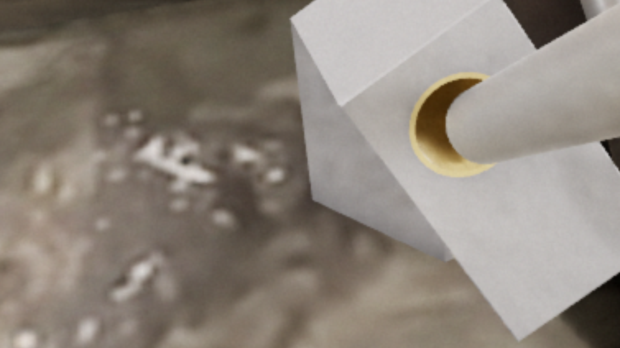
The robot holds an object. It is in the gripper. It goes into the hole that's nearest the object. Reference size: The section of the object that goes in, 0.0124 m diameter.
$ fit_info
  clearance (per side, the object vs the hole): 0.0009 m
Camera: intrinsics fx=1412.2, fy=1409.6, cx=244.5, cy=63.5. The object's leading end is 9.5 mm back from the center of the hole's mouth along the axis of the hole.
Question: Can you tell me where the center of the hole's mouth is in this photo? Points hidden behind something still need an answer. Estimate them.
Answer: (464, 125)
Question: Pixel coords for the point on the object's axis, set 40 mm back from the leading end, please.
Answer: (602, 80)
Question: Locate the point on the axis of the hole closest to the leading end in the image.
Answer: (483, 150)
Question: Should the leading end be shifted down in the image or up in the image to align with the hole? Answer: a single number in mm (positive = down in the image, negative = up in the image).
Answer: 3.5
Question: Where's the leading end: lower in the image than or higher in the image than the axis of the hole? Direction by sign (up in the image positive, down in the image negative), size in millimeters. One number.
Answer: 3.5
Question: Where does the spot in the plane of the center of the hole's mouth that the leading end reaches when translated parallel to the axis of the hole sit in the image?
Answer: (461, 102)
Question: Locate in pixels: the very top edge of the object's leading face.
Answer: (476, 88)
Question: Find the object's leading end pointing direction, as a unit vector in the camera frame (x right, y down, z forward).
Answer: [-0.16, 0.17, 0.97]
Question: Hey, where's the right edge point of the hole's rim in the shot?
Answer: (512, 123)
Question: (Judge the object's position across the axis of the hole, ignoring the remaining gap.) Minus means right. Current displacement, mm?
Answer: 0.6 mm
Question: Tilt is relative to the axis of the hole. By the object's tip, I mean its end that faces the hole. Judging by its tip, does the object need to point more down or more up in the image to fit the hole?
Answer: up
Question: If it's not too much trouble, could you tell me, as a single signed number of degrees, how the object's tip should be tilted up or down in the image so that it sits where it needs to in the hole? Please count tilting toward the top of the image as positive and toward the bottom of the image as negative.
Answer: +28°
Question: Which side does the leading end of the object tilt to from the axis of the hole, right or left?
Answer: Left
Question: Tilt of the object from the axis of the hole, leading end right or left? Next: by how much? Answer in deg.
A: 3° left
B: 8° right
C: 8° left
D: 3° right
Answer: A
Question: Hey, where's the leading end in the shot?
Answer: (480, 126)
